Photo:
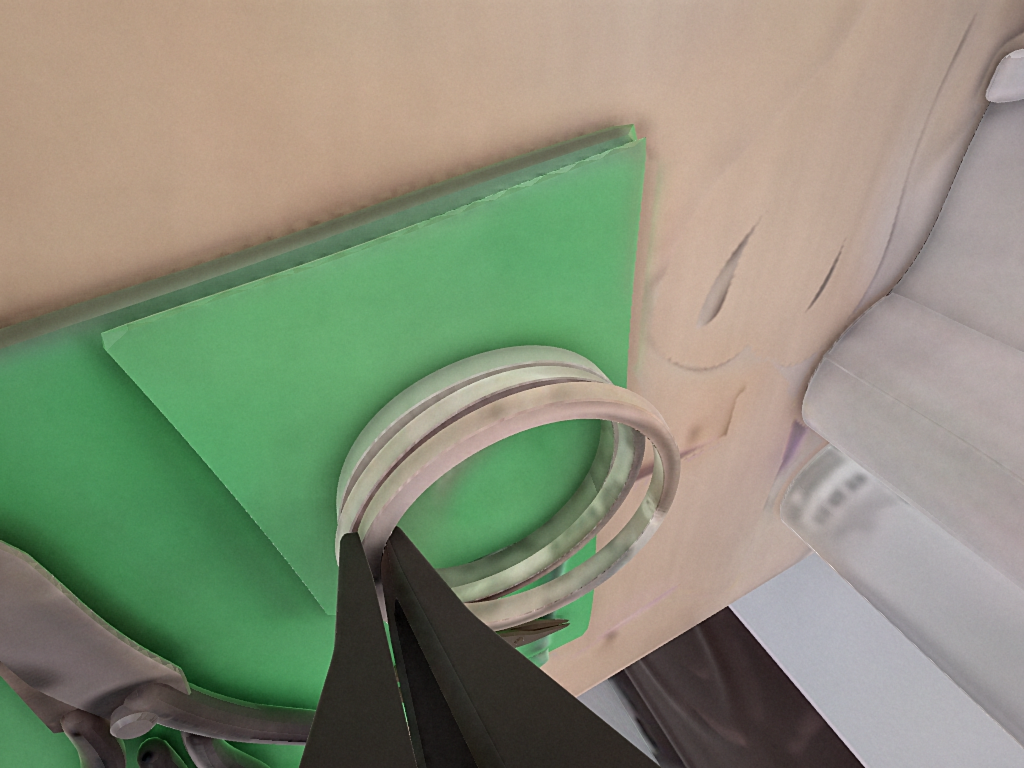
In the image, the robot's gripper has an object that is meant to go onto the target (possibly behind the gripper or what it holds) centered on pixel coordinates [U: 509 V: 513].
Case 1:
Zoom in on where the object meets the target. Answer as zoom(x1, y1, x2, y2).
zoom(110, 158, 720, 768)
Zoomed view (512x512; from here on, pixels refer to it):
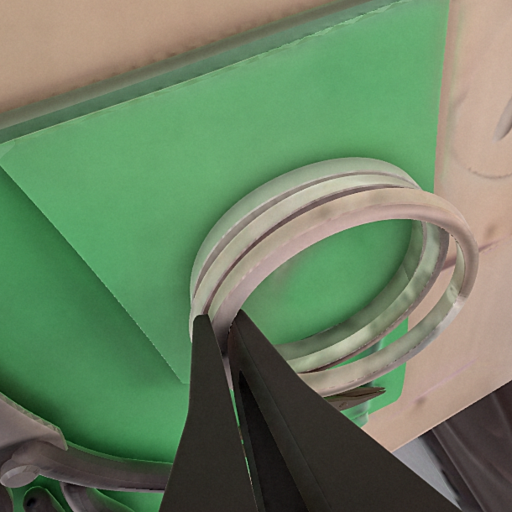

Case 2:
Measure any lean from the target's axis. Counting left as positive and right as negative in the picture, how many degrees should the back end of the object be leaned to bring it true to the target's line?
-5°

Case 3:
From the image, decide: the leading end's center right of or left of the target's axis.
Right

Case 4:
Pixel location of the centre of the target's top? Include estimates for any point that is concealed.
x=335, y=298

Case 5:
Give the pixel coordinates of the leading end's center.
x=350, y=300

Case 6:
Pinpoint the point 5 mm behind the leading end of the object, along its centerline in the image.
x=356, y=313

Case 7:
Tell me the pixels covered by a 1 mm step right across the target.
3.2

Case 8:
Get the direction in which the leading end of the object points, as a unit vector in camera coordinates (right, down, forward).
[-0.37, -0.60, 0.70]

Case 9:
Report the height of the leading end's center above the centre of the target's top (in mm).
3.6

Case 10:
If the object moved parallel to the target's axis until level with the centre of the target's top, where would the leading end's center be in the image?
x=344, y=292

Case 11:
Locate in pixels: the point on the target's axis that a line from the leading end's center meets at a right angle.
x=340, y=306
